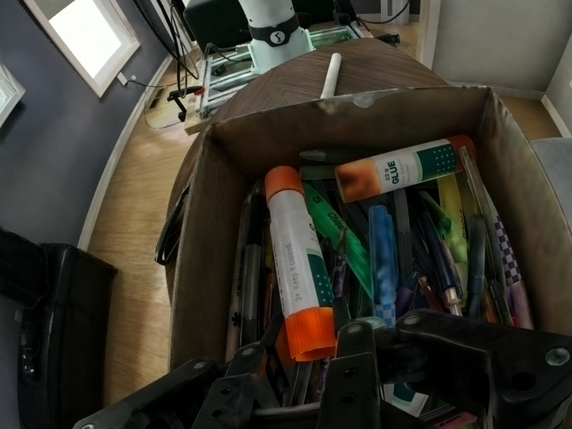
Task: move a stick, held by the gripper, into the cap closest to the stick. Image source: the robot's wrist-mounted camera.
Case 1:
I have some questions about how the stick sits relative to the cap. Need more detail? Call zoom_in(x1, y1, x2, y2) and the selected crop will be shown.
zoom_in(220, 130, 390, 300)
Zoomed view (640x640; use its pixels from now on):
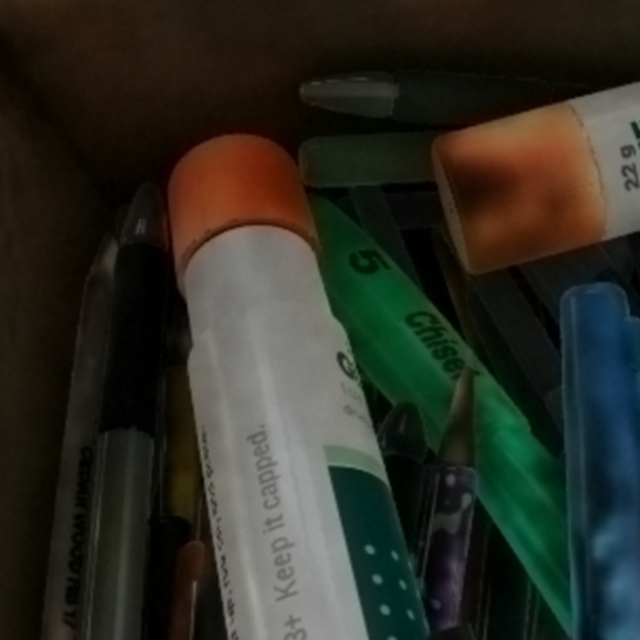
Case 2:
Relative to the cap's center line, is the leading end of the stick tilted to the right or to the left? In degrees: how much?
left, 0.9°
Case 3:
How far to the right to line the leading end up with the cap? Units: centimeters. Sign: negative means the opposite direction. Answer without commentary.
0.01
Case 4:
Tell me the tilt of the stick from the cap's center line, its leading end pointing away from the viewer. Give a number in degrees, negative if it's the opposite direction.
0.0
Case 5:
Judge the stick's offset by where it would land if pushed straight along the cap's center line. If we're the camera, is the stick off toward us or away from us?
toward us
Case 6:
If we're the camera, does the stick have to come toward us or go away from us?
away from us
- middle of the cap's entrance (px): (250, 273)
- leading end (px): (250, 275)
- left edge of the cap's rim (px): (184, 286)
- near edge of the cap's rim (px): (241, 223)
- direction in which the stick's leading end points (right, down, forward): [-0.15, -0.72, 0.68]
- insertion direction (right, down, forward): [-0.13, -0.72, 0.68]
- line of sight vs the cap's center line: 44.8°
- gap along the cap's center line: 0.22 cm
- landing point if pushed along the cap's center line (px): (249, 267)
